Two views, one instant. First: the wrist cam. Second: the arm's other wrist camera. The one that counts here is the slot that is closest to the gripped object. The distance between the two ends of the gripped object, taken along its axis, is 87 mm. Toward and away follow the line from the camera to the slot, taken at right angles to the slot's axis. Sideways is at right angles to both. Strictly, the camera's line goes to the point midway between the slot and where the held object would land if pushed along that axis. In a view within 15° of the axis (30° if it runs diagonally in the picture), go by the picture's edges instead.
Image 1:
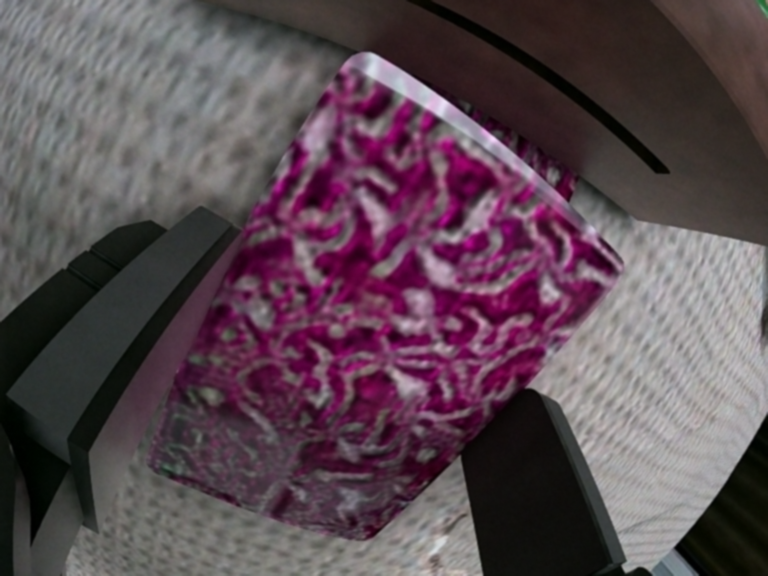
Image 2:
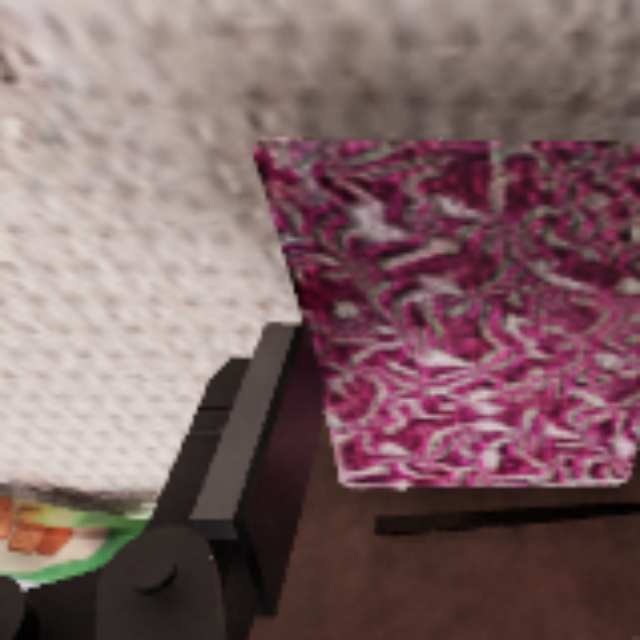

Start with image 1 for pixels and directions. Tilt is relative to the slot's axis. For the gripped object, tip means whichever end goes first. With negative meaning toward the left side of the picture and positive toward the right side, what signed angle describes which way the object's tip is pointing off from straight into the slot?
+11°

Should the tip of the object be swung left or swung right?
It should be swung left.

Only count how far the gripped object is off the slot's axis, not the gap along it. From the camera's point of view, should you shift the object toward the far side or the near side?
The near side

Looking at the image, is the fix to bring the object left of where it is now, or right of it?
The fix is to bring it left.

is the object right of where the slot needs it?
yes

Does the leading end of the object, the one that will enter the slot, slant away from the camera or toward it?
toward

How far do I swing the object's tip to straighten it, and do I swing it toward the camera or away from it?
2°, away from the camera
